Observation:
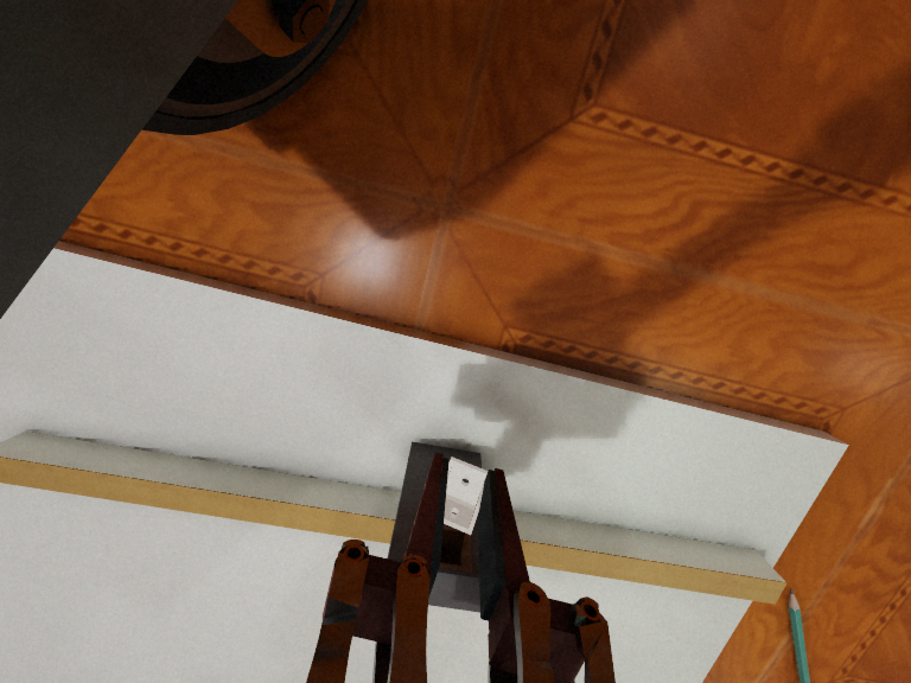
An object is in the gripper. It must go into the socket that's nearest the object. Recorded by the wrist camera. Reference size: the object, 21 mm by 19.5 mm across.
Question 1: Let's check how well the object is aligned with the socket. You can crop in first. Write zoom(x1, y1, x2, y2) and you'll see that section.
zoom(350, 430, 520, 600)
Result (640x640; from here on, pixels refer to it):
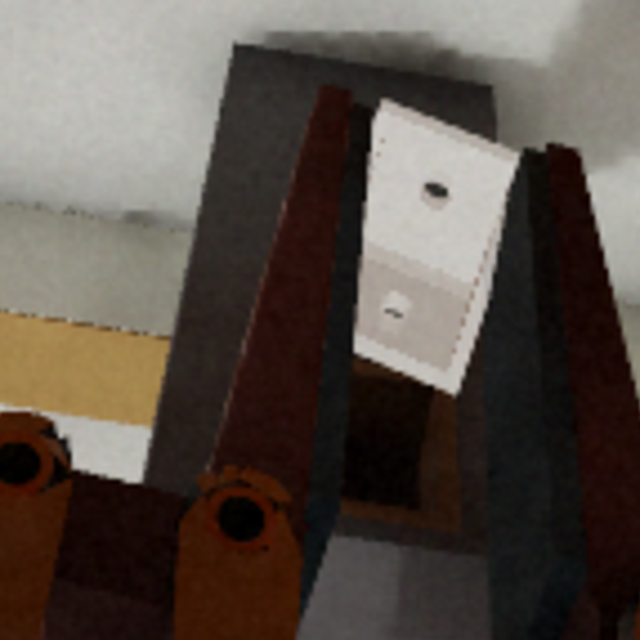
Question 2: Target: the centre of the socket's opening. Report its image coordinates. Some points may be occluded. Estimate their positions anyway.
(354, 433)
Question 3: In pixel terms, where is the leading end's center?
(394, 309)
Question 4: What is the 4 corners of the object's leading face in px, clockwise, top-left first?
(340, 232), (485, 293), (456, 395), (297, 327)
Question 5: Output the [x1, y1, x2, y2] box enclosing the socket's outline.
[262, 360, 439, 513]
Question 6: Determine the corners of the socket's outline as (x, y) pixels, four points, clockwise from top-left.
(276, 360), (436, 385), (439, 513), (262, 486)
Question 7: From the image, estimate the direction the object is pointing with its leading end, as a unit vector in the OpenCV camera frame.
[-0.27, 0.92, 0.29]
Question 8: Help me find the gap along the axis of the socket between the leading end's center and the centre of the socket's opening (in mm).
20.9 mm
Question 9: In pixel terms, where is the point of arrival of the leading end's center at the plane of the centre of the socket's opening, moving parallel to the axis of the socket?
(365, 438)
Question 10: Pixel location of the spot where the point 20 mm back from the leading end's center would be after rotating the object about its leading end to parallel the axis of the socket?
(424, 178)
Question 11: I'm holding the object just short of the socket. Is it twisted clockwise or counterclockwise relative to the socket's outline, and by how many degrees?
Clockwise, 14 degrees.
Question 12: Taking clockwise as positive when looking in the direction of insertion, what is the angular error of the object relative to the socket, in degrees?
14°
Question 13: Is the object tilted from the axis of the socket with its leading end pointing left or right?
Left
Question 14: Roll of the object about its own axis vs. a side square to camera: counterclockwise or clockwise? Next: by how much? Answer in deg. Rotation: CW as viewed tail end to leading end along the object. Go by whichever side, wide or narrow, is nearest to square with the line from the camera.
Clockwise, 1 deg
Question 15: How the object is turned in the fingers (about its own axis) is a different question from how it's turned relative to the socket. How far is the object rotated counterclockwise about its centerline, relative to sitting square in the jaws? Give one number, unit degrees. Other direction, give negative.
-12
